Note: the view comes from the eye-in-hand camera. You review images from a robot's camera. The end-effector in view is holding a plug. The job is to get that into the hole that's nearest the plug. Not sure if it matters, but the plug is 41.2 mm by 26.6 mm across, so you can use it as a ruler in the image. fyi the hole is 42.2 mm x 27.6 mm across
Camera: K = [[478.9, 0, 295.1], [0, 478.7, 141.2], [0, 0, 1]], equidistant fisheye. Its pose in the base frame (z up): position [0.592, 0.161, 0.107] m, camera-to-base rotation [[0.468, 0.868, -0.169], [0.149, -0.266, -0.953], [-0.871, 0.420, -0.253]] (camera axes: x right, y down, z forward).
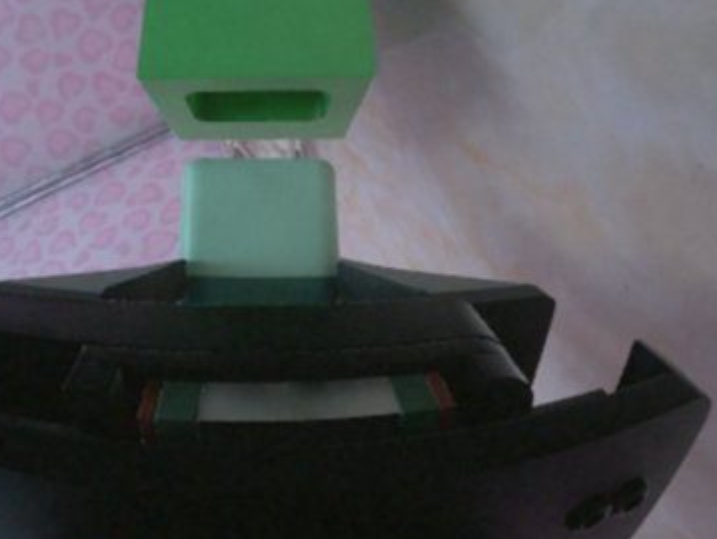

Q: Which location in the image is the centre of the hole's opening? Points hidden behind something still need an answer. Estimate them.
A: (258,107)
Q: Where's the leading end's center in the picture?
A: (259,171)
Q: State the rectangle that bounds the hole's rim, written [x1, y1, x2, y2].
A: [181, 90, 334, 122]
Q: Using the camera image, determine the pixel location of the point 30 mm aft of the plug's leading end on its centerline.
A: (259,276)
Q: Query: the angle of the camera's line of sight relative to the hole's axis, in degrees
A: 70 degrees
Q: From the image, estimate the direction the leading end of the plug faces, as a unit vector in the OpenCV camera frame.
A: [-0.02, -0.92, 0.38]
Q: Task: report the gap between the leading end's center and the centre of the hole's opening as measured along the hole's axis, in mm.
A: 20 mm
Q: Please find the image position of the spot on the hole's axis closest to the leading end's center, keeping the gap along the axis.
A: (258,172)
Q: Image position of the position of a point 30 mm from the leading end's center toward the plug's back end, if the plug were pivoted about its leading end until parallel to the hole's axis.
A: (260,276)
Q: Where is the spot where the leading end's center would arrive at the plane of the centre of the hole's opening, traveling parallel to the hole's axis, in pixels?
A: (259,105)
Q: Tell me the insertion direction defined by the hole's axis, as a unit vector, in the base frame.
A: [-0.89, 0.00, -0.45]
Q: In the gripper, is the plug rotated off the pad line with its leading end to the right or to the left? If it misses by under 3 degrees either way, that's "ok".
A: ok
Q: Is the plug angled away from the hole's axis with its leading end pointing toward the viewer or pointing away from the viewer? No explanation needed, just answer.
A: away
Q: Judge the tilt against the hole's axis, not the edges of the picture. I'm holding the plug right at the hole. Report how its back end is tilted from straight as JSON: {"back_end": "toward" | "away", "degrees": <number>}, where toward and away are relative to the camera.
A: {"back_end": "toward", "degrees": 7}
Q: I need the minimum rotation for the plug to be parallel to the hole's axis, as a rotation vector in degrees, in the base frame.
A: [3, 1, -6]
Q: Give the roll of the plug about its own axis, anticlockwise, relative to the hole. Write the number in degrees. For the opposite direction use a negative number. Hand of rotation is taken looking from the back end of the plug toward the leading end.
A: -2
